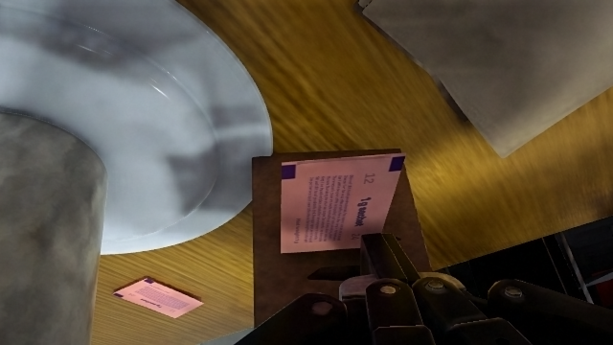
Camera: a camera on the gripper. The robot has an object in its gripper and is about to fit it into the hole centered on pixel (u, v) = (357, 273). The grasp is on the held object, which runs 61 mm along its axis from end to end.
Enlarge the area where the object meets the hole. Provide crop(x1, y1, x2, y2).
crop(170, 25, 490, 345)
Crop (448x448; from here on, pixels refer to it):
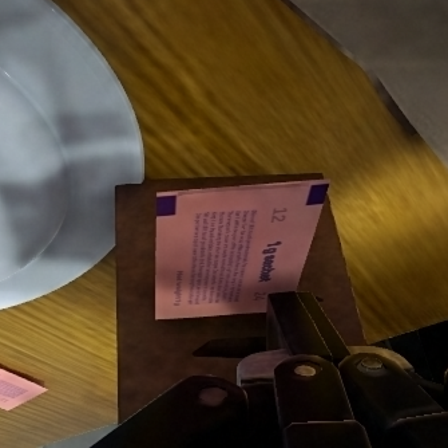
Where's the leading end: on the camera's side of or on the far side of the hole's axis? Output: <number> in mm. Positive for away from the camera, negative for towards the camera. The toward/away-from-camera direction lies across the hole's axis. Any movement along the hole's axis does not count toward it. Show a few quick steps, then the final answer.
Leading end at (223, 315), hole at (263, 347)
Gap along the axis ≈ 10.2 mm
Pushed straight in, it lands at (220, 332)
Its miss has a component of 3.7 px away from the camera
Scale that way ≈ 3.35 px/mm
Offset = 3.7 / 3.35 = 1.1 mm
Final answer: +1.1
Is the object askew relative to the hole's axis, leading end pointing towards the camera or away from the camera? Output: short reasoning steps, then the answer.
Leading end at (223, 315)
50 mm back along its center line: (240, 216)
If it were straight, that would be at (242, 197)
The difference has a component of 18.6 px towards the camera
At about 3.99 px/mm, that's 18.6 / 3.99 = 4.7 mm
Its tail end leans asin(4.7 / 50) = 5° that way, so its leading end points away from the camera
Final answer: away
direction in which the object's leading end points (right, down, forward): [-0.03, 0.53, 0.85]
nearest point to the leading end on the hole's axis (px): (268, 329)
